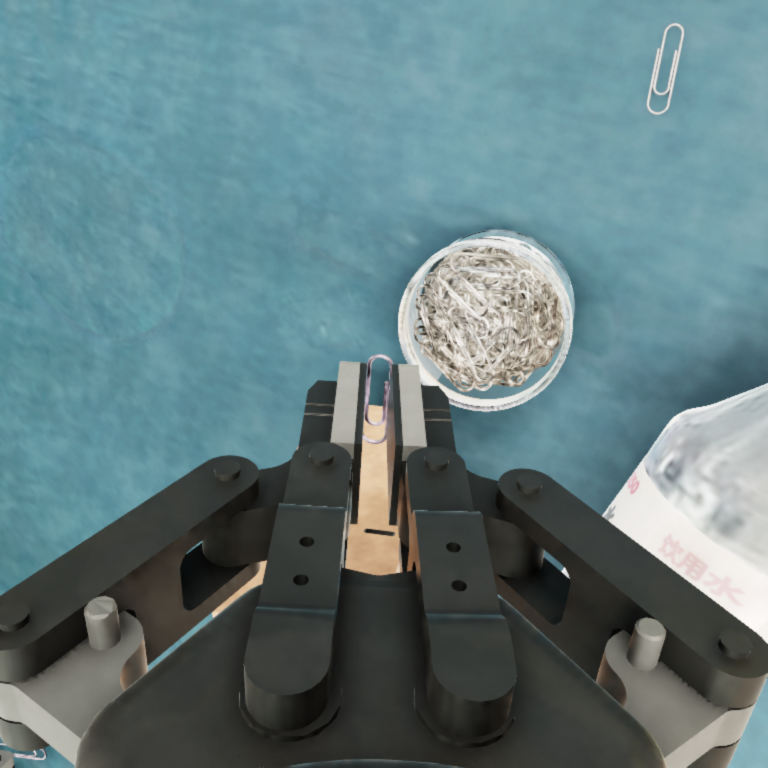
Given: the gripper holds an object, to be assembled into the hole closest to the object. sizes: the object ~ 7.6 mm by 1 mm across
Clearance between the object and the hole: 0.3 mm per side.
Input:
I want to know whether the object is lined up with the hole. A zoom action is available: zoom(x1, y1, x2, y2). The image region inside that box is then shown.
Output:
zoom(240, 330, 510, 600)
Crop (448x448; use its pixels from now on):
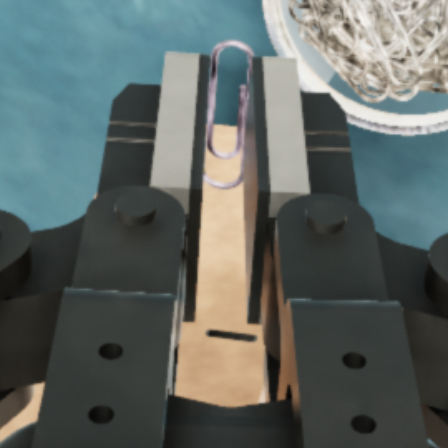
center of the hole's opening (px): (231, 335)
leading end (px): (221, 188)
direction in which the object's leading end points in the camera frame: [-0.06, 0.79, 0.61]
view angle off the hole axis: 47°
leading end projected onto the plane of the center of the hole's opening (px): (231, 348)
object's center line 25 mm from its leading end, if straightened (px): (212, 54)
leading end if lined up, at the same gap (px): (221, 176)
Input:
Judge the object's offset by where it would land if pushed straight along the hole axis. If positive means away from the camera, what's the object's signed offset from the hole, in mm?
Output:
-3.2 mm
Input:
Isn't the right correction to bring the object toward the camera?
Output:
No
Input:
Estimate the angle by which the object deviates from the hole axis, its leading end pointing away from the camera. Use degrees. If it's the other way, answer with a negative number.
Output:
5
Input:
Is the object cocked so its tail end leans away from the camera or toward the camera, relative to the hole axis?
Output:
toward
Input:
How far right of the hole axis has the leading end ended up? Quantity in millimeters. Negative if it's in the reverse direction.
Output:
-0.2
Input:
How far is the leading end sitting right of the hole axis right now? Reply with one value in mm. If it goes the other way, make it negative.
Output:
-0.2
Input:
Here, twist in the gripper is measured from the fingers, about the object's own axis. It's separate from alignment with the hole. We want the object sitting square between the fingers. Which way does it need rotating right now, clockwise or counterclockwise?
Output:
It needs rotating counterclockwise, by 8°.
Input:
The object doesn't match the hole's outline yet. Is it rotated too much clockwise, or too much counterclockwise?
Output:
It's rotated too much counterclockwise.
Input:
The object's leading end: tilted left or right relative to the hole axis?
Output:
left
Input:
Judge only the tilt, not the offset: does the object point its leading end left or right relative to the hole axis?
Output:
left
